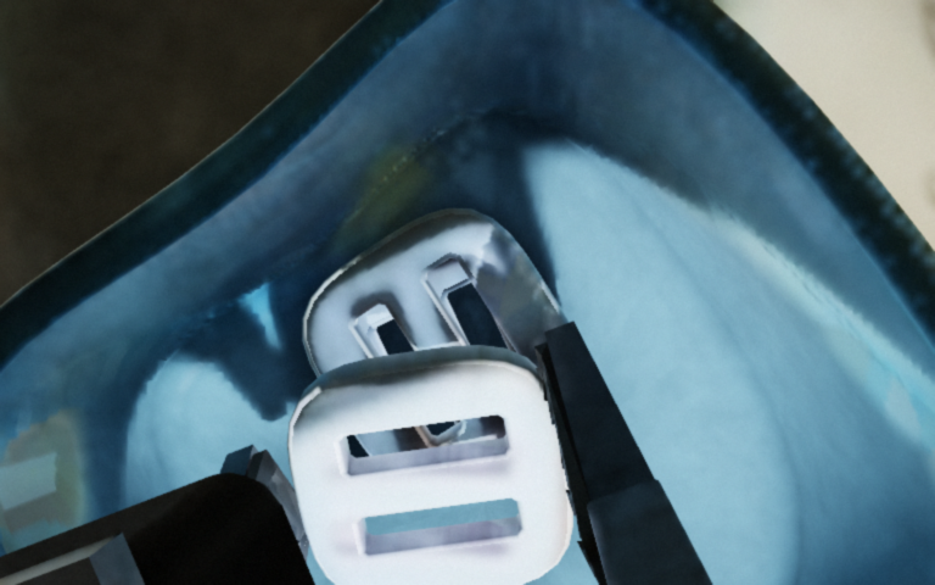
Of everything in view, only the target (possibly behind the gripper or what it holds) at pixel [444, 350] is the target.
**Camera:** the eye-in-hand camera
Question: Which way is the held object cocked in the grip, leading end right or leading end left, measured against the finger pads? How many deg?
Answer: 0°

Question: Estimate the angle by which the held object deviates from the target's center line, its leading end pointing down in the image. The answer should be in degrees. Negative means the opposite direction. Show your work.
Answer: Leading end at [433, 467]
10 mm back along its center line: [430, 502]
If it were straight, that would be at [431, 487]
The difference has a component of 15.6 px down in the image
At about 7.04 px/mm, that's 15.6 / 7.04 = 2.2 mm
Its rear end leans asin(2.2 / 10) = 13° that way, so its leading end points up in the image
Answer: -13

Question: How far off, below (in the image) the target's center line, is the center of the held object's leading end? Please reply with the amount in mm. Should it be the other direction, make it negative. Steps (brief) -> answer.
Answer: Leading end at [433, 467], target at [444, 350]
Gap along the axis ≈ 5.8 mm
Pushed straight on, it lands at [435, 457]
Its miss has a component of 107.3 px down in the image
Scale that way ≈ 6.28 px/mm
Offset = 107.3 / 6.28 = 17.1 mm
Answer: 17.1

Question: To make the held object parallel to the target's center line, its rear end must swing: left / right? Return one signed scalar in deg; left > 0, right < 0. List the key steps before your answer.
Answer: Leading end at [433, 467]
10 mm back along its center line: [430, 502]
If it were straight, that would be at [431, 487]
The difference has a component of 1.7 px left
At about 7.17 px/mm, that's 1.7 / 7.17 = 0.2 mm
Its rear end leans asin(0.2 / 10) = 1° that way, so its leading end points right
Answer: -1

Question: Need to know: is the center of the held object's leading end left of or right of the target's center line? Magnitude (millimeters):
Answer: left, 1.5 mm
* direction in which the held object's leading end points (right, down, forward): [0.01, -0.29, 0.96]
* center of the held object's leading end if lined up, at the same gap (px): [443, 355]
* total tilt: 13°
